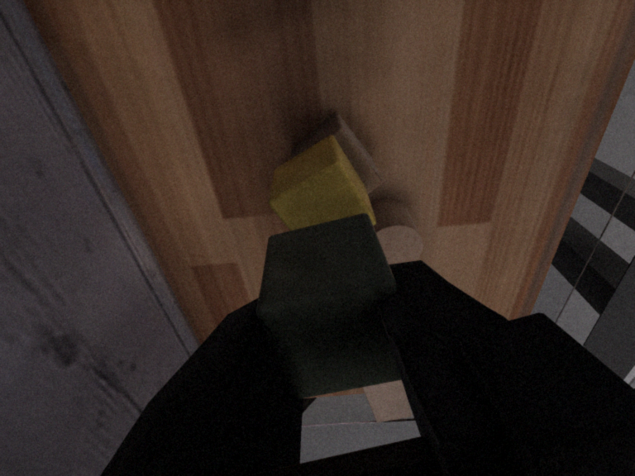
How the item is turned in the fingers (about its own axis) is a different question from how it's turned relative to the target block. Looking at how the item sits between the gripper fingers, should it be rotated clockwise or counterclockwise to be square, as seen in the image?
Counterclockwise

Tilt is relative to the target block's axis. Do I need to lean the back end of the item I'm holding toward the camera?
No.

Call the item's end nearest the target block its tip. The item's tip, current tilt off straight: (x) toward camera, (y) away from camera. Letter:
y

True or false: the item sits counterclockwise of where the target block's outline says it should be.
False.
